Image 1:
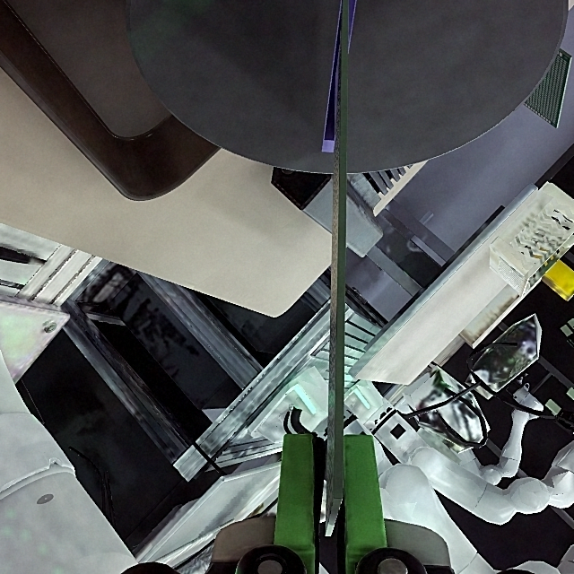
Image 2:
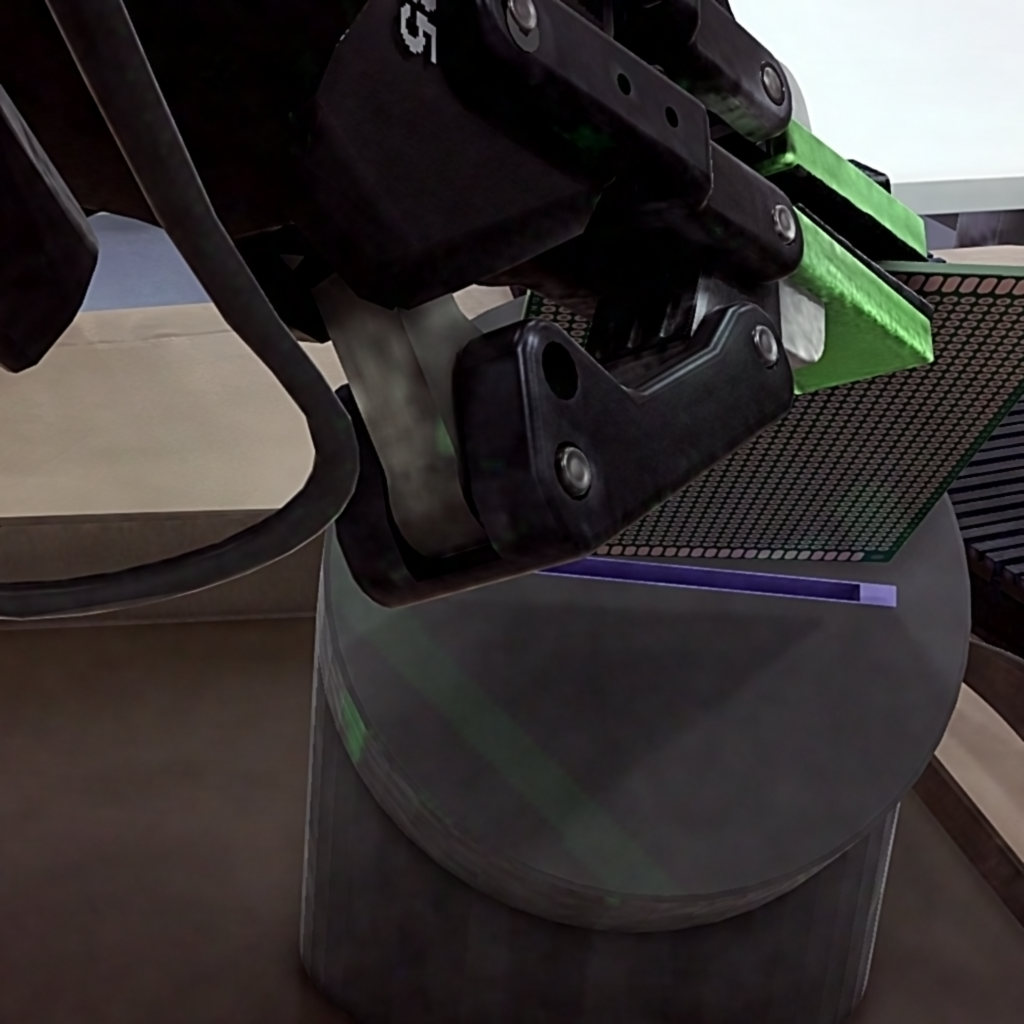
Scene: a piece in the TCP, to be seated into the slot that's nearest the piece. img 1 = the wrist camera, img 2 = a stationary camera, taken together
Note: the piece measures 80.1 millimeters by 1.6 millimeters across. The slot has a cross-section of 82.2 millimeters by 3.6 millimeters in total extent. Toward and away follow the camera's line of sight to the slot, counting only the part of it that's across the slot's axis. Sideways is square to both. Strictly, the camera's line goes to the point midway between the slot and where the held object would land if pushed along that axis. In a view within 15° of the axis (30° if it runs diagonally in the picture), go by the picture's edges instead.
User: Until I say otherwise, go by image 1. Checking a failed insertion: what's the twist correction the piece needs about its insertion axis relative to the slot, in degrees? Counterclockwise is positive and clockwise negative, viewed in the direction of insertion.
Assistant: -4°
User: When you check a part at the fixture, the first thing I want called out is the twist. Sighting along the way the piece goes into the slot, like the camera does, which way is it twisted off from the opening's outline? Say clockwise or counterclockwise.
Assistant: counterclockwise
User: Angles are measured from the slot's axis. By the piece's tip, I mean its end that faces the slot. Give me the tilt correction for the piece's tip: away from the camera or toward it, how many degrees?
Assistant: Toward the camera, 2°
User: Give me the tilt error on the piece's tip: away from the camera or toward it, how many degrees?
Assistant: Away from the camera, 2°
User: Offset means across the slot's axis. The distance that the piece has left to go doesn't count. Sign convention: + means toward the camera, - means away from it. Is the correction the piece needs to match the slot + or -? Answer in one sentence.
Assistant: The correction is +.
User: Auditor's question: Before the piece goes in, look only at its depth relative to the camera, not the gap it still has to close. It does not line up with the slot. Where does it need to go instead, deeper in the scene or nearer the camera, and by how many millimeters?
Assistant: Nearer the camera, 3.1 mm
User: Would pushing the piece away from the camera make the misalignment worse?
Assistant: Yes
